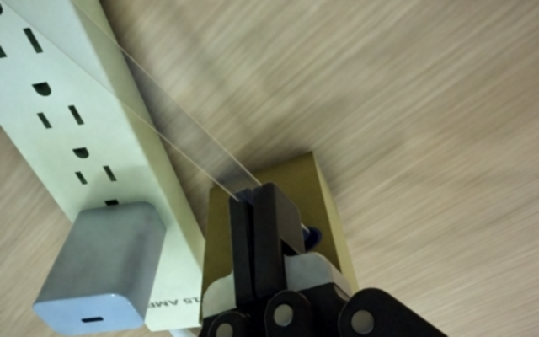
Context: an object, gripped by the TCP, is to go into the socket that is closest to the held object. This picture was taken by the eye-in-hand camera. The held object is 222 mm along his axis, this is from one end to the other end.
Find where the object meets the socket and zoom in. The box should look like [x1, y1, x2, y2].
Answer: [250, 200, 350, 300]
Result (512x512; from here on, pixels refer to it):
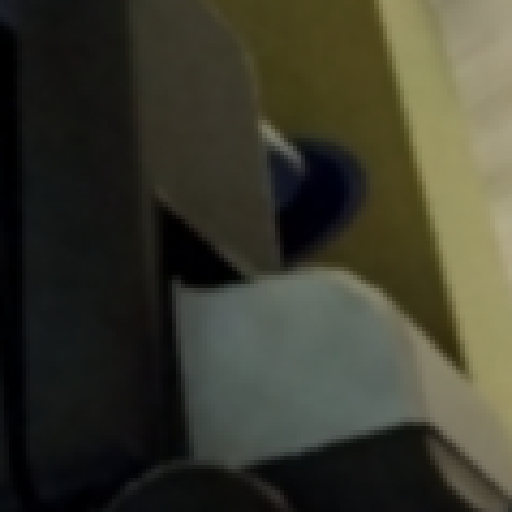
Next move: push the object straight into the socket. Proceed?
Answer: No. Tilt the object's tail end 10 degrees to the right and 10 degrees further from the camera, pivoting on its leading end. Then push it straight in.
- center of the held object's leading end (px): (244, 188)
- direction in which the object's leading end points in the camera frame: [0.48, 0.51, 0.72]
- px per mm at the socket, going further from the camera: 10.1
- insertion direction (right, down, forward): [0.39, 0.71, 0.59]
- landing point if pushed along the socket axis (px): (256, 208)
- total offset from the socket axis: 0.2 mm
